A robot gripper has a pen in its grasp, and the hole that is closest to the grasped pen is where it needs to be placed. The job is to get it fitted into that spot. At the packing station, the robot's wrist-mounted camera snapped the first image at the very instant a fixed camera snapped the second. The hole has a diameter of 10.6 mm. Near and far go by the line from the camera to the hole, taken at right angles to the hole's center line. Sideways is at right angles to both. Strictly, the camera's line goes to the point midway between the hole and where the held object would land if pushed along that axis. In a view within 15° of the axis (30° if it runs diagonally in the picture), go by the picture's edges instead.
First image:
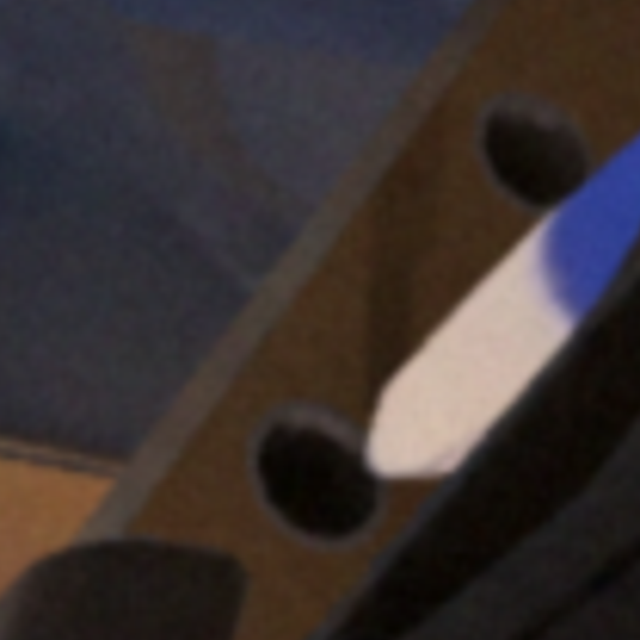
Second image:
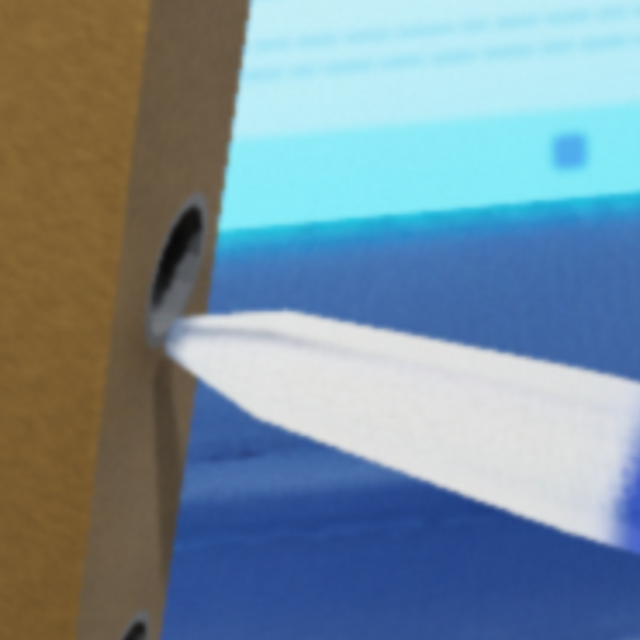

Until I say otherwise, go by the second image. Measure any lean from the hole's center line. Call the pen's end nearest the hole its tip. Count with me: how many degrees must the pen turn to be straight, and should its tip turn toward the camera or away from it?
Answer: 2 degrees, toward the camera.
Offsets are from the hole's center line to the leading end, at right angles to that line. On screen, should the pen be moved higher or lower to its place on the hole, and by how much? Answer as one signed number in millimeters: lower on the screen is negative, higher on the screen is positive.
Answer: +5 mm
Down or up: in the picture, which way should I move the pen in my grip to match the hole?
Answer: up
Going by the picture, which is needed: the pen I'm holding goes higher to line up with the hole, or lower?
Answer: higher
